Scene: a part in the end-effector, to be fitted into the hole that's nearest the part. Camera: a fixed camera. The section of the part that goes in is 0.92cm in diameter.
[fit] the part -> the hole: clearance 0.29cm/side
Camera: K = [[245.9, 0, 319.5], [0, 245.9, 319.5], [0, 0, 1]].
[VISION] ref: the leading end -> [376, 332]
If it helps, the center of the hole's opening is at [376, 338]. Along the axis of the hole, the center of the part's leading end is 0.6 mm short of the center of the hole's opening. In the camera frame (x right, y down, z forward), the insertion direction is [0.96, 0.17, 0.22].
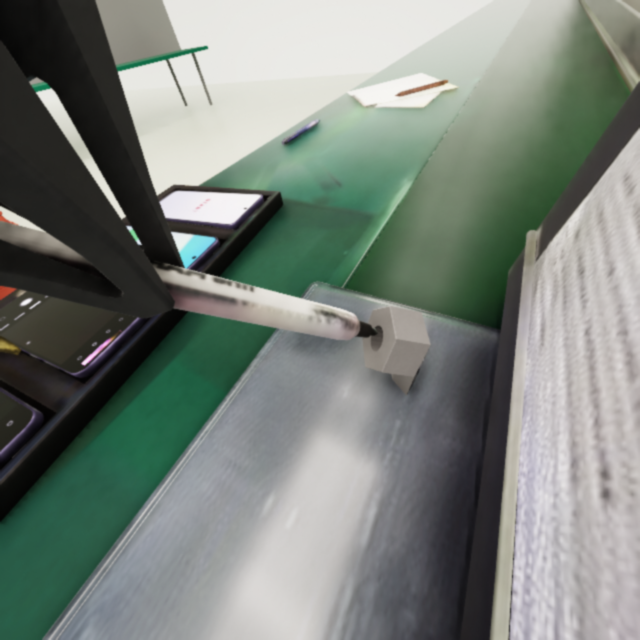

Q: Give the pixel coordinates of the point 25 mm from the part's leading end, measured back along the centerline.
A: [340, 324]
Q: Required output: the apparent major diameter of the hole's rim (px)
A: 26
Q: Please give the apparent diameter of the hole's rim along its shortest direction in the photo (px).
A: 12
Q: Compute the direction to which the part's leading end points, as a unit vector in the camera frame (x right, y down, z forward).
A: [0.88, 0.20, 0.44]
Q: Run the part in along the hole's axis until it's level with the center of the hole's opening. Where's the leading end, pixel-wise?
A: [377, 333]
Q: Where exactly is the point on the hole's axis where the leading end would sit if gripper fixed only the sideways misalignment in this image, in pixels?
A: [375, 338]
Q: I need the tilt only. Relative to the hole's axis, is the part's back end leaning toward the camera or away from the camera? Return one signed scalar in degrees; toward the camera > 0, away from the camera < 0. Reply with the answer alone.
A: 13.3
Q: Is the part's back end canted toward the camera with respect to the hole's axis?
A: Yes
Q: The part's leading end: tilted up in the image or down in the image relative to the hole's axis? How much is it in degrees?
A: 2.1° down
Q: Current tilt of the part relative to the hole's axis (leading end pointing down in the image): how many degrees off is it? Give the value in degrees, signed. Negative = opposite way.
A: 2.1
